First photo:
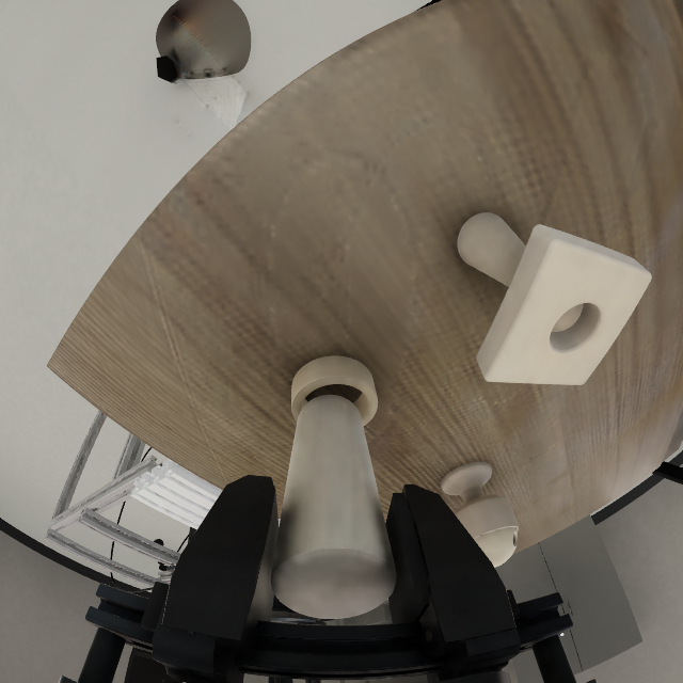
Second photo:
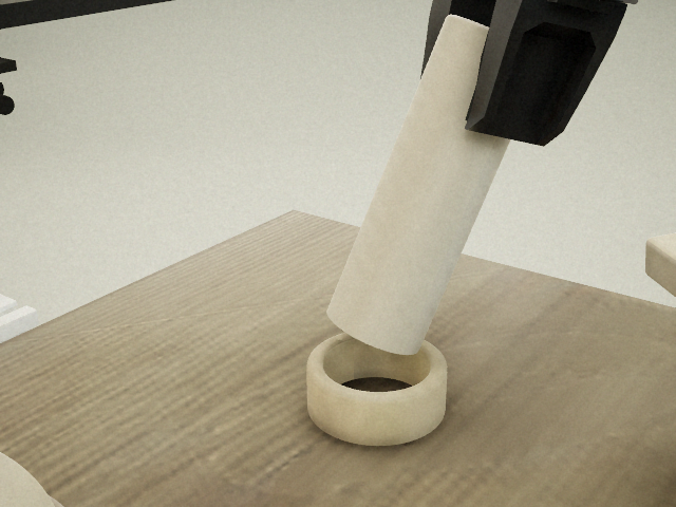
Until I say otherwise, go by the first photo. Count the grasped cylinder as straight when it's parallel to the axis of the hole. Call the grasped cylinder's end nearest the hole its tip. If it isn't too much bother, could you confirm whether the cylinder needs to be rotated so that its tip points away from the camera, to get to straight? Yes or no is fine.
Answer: No

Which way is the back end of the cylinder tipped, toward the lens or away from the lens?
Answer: Toward the lens

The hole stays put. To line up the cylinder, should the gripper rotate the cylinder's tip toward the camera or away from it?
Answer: Rotate the tip 24° toward the camera.

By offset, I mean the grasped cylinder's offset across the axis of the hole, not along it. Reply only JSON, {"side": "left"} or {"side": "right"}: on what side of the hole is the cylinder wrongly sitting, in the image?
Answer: {"side": "left"}

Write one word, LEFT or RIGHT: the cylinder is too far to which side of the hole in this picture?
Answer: LEFT
